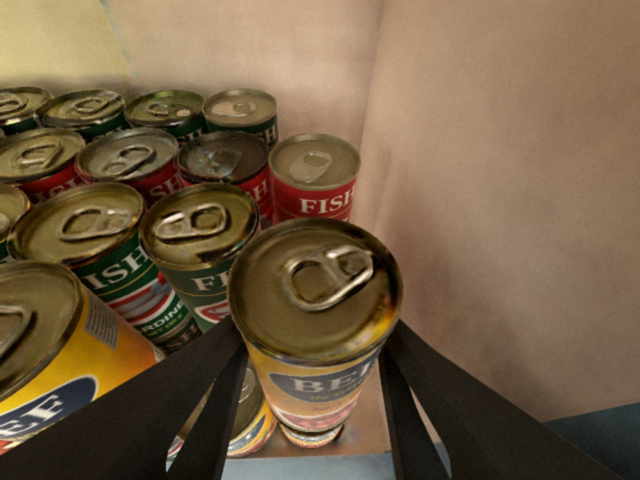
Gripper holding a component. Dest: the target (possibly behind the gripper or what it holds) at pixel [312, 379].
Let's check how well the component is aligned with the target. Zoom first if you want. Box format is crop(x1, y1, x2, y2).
crop(200, 230, 450, 480)
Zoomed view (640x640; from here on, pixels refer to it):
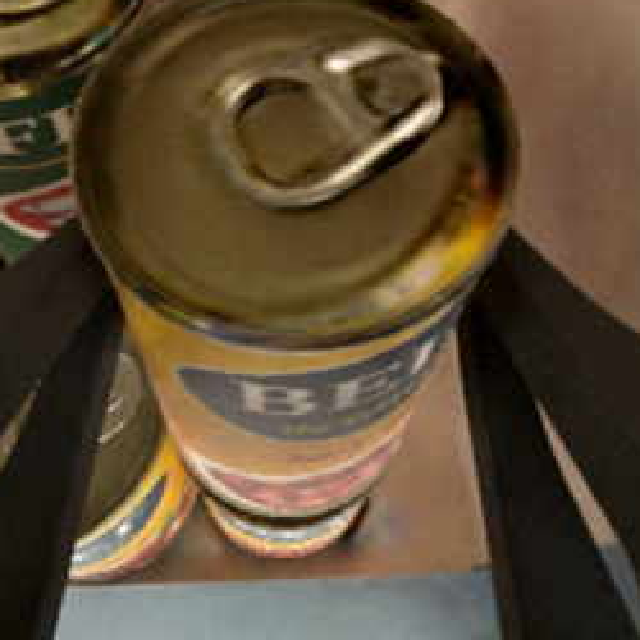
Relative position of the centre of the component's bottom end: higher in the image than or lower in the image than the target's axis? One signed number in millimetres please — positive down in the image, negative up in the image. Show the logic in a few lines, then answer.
Bottom at (288, 364), target at (287, 383)
Gap along the axis ≈ 14.7 mm
Pushed straight on, it lands at (288, 383)
Its miss has a component of 0.3 px up in the image
Scale that way ≈ 4.9 px/mm
Offset = 0.3 / 4.9 = 0.1 mm
Final answer: -0.1
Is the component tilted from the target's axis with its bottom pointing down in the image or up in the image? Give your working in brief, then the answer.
Bottom at (288, 364)
50 mm back along its center line: (292, 254)
If it were straight, that would be at (292, 272)
The difference has a component of 17.8 px up in the image
At about 6.34 px/mm, that's 17.8 / 6.34 = 2.8 mm
Its upper end leans asin(2.8 / 50) = 3° that way, so its bottom points down in the image
Final answer: Down
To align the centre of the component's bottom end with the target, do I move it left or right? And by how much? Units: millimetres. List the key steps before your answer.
Bottom at (288, 364), target at (287, 383)
Gap along the axis ≈ 14.7 mm
Pushed straight on, it lands at (288, 383)
Its miss has a component of 0.5 px right
Scale that way ≈ 4.53 px/mm
Offset = 0.5 / 4.53 = 0.1 mm
Final answer: Left, 0.1 mm
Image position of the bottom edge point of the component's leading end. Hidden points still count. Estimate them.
(286, 517)
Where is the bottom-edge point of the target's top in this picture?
(285, 530)
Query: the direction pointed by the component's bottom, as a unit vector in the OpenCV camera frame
[-0.03, 0.68, 0.73]
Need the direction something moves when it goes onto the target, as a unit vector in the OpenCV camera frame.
[-0.03, 0.64, 0.77]
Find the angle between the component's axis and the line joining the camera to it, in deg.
18°
